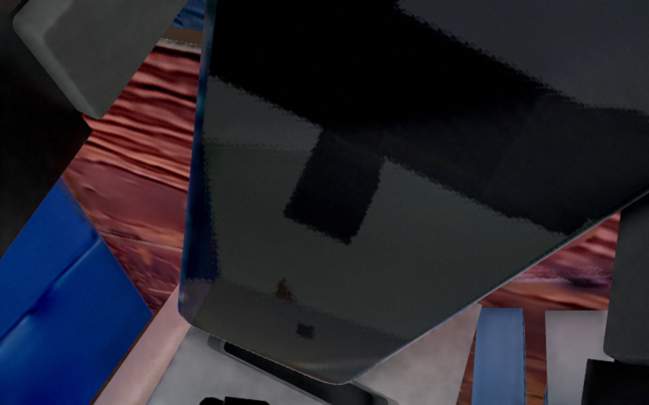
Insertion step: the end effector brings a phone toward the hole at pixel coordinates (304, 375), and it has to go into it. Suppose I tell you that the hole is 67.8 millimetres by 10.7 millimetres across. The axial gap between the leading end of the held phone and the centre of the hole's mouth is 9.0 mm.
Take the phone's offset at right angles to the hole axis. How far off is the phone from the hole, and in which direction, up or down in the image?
10.0 mm up

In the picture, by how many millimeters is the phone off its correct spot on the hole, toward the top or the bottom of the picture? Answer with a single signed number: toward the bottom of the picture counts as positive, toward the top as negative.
-10.0 mm
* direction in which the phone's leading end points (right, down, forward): [-0.36, 0.64, 0.68]

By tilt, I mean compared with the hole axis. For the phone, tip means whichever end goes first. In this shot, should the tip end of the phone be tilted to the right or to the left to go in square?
It should be tilted to the right.

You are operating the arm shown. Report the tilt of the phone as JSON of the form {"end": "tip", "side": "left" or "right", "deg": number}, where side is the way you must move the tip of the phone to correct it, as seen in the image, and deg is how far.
{"end": "tip", "side": "right", "deg": 11.8}
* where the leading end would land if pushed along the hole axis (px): (262, 346)
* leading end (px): (263, 346)
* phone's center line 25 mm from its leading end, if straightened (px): (264, 344)
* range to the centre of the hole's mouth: 15.9 cm

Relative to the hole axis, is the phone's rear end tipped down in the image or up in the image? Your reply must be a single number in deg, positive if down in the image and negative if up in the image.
-20.2

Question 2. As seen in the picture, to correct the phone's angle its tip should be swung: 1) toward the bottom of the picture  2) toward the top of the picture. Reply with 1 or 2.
2

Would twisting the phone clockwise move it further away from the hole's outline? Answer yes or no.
No
